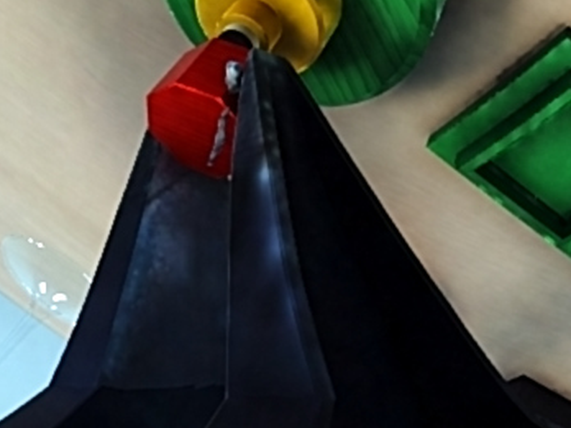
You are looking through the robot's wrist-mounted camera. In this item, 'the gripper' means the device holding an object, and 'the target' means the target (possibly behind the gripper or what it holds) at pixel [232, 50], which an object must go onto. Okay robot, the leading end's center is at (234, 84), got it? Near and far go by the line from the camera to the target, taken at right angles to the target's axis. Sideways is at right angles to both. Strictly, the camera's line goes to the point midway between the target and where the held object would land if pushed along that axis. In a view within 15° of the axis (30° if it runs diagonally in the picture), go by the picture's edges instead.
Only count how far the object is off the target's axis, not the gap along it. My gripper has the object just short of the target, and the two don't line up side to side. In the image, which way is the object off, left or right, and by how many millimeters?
Right, 4.4 mm

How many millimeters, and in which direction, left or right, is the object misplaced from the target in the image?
4.4 mm, right

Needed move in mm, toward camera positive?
-3.4 mm

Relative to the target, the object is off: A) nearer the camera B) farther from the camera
A

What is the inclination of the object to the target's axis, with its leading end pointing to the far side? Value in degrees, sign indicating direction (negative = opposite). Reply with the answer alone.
-1
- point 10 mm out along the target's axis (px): (209, 78)
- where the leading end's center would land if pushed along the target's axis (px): (257, 54)
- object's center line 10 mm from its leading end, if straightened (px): (209, 116)
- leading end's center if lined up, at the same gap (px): (208, 79)
